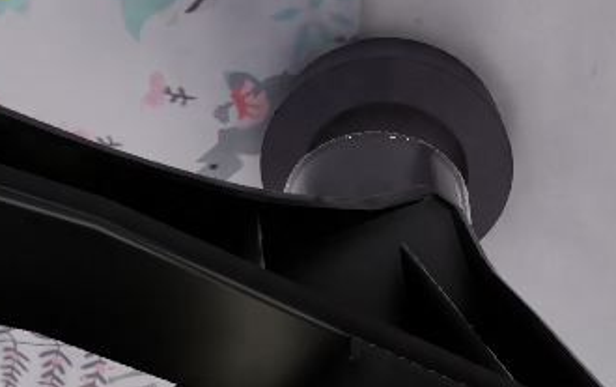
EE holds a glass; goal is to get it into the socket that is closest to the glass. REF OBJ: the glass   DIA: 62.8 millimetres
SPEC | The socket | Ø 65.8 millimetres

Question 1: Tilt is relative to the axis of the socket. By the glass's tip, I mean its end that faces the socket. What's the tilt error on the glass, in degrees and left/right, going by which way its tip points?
2° left

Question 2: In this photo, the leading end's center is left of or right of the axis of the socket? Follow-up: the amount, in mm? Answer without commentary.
3.0 mm left

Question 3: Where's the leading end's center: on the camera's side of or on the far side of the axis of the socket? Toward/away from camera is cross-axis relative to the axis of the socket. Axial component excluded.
Camera's side

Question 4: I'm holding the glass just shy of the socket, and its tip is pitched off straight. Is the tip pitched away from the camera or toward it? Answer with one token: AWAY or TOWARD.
TOWARD
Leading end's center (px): [375, 206]
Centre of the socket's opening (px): [384, 177]
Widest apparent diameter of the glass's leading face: 184 px
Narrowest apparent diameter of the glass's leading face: 139 px
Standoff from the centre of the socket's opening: 31.5 mm
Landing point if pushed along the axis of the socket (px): [378, 160]
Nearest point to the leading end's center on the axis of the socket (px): [383, 225]
